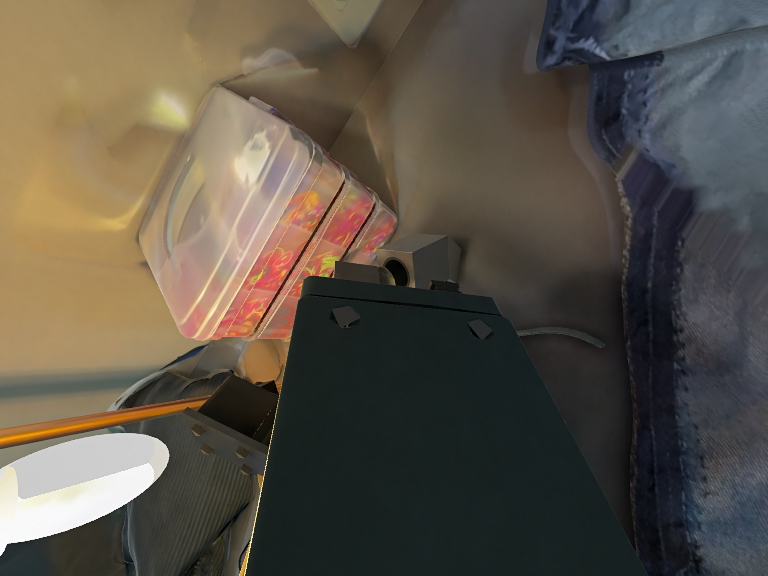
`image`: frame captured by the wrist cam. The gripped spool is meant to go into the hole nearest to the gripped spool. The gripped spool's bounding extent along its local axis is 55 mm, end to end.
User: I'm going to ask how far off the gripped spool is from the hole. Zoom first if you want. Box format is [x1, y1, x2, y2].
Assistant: [350, 210, 450, 310]
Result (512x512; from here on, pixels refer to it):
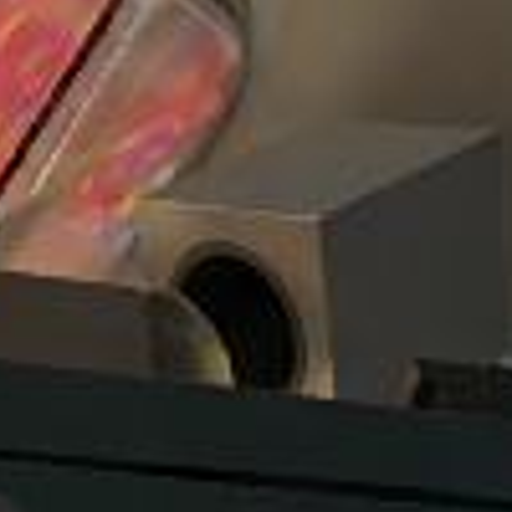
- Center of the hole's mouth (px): [234, 333]
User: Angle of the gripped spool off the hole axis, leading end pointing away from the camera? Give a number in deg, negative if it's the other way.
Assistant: -1
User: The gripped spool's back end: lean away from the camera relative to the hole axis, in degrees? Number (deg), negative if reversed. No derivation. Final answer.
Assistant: 1
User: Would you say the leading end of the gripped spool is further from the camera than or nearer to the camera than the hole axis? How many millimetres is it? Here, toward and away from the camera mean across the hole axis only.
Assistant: Nearer, 5 mm
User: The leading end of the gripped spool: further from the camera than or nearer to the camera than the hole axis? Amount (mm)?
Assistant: Nearer, 5 mm
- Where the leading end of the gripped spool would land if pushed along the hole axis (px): [259, 319]
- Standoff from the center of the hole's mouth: 17 mm
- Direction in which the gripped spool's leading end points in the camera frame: [0.66, -0.38, 0.64]
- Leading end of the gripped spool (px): [174, 365]
